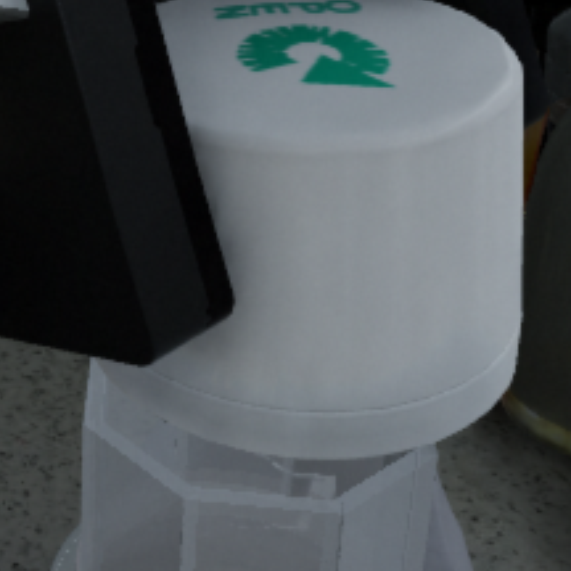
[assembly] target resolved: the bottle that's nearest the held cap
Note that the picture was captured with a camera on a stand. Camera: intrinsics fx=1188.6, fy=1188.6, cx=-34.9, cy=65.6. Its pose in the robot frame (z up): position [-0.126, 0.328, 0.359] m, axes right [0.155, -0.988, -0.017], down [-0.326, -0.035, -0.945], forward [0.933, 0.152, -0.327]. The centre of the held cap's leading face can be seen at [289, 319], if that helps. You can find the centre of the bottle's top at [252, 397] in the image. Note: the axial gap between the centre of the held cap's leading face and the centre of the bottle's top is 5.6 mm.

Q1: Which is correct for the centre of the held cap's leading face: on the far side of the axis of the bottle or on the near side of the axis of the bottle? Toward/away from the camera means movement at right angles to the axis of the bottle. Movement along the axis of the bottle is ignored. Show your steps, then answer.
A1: Leading end at [289, 319], bottle at [252, 397]
Gap along the axis ≈ 5.6 mm
Pushed straight on, it lands at [284, 379]
Its miss has a component of 22.1 px to the far side
Scale that way ≈ 7.06 px/mm
Offset = 22.1 / 7.06 = 3.1 mm
So: far side
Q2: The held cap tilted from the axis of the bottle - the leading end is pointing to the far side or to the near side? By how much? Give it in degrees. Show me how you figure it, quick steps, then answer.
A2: If it were straight, the held cap would be seen about 60° from end-on
It's seen about 55° from end-on
Its tail end leans 60 - 55 = 5° to the near side, so its leading end points to the far side
So: 5 degrees to the far side
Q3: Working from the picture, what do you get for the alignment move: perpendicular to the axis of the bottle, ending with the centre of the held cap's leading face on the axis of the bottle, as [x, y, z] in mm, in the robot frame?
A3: [-2.8, 2.7, 0.0]
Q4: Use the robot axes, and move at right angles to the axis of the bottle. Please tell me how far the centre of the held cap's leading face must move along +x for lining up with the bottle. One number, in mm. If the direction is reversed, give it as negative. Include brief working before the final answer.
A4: Move right ≈ -2.4 mm, along [-0.12, -0.99, 0.00]
Move to the far side ≈ -3.1 mm, along [0.99, -0.12, 0.00]
x: -2.4 × -0.12 + -3.1 × 0.99 = -2.8 mm
So: -2.8
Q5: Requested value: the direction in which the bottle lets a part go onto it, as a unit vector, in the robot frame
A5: [0.00, 0.00, -1.00]
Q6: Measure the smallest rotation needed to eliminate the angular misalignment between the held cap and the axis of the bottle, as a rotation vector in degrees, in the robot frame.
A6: [4, 4, 0]
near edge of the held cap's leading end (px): [282, 463]
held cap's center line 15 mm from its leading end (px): [291, 151]
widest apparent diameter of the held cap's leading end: 433 px
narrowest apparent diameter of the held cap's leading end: 247 px
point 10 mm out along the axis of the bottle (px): [260, 285]
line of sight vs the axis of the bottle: 56 degrees
